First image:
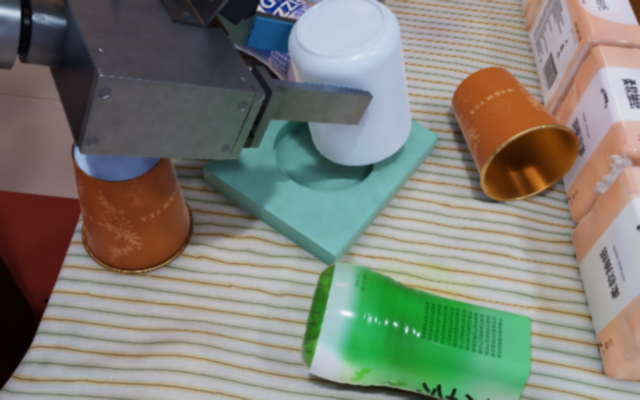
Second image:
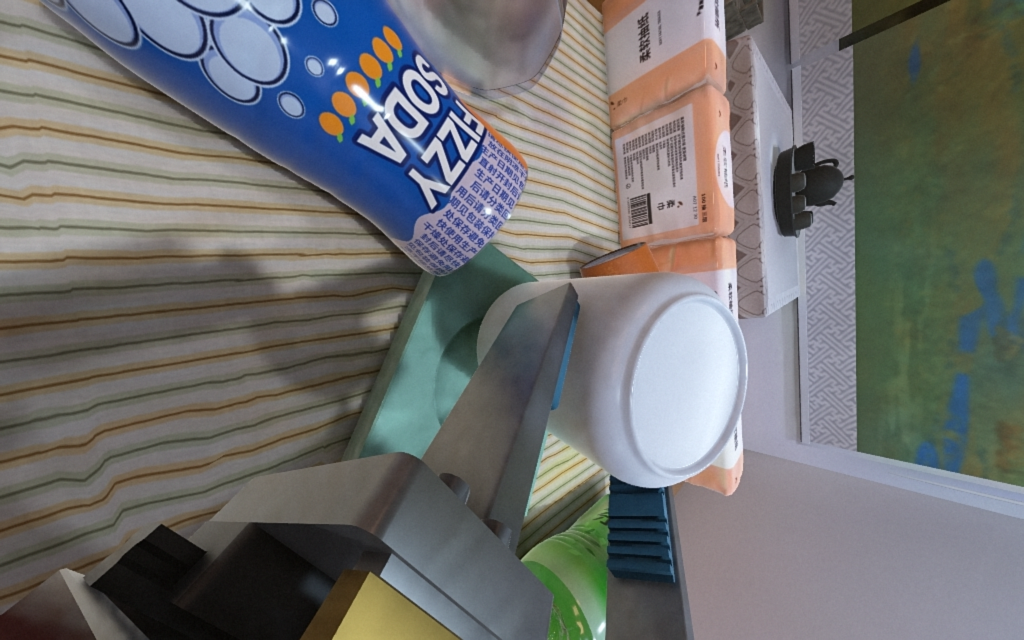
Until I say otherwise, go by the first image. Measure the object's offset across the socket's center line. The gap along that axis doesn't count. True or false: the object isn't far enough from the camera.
False

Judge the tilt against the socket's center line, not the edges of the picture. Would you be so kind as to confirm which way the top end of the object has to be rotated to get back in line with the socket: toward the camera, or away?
Away

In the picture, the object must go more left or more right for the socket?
More left

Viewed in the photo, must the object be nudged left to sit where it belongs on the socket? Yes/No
Yes

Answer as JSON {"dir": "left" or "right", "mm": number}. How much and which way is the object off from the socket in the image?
{"dir": "right", "mm": 23}

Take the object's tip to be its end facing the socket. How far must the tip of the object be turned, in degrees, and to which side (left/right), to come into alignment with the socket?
16 degrees, left
